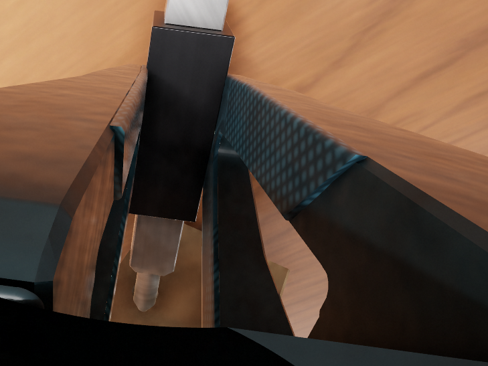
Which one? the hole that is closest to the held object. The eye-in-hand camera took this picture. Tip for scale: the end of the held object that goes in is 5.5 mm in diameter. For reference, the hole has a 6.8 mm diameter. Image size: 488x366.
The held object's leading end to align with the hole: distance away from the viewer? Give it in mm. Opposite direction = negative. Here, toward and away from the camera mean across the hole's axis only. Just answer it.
6.4
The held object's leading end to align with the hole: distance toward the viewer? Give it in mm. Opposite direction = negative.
-6.4
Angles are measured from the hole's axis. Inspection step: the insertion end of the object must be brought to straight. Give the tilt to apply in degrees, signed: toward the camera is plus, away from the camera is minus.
-12°
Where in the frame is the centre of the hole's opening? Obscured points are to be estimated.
(145, 292)
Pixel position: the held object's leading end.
(142, 308)
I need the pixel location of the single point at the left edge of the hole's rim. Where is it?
(132, 289)
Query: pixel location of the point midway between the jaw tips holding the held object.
(175, 108)
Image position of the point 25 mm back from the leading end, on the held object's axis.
(156, 226)
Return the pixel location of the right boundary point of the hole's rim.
(158, 295)
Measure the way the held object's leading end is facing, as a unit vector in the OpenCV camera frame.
[-0.11, 0.88, 0.47]
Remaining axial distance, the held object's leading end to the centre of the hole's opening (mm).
2.1 mm
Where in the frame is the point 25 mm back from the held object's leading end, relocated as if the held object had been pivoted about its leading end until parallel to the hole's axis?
(155, 242)
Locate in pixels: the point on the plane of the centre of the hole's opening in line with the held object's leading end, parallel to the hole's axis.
(141, 313)
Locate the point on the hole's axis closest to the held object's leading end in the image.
(146, 287)
